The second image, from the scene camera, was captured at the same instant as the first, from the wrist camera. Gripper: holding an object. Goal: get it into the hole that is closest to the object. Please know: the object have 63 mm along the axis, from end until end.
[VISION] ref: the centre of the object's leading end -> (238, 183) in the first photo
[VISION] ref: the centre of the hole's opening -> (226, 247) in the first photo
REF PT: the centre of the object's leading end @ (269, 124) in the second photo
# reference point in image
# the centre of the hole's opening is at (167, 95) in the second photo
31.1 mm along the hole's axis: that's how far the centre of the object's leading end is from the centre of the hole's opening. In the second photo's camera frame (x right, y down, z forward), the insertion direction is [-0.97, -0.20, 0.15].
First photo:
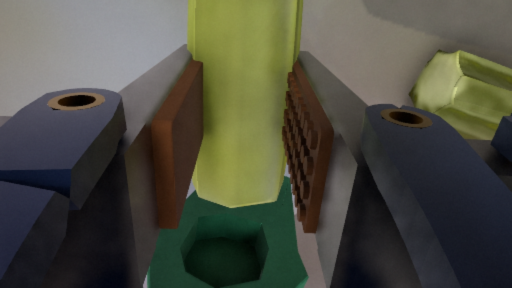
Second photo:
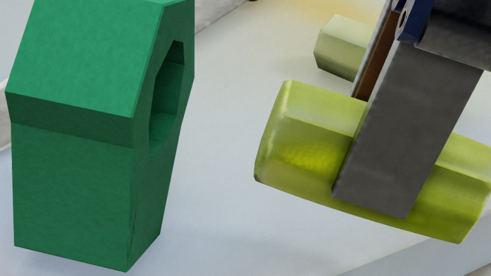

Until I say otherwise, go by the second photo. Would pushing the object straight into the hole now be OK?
No. Swing the object's back end 7.7° up in the image and 11.7° closer to the camera, pivoting on its leading end. Move the object 2.3 mm up in the image and 1.5 mm closer to the camera. Then push it straight in.
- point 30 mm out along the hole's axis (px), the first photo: (238, 192)
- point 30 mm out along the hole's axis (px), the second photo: (267, 115)
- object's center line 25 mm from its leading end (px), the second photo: (350, 153)
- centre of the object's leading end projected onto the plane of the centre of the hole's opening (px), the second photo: (166, 103)
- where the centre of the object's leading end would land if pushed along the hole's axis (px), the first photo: (226, 241)
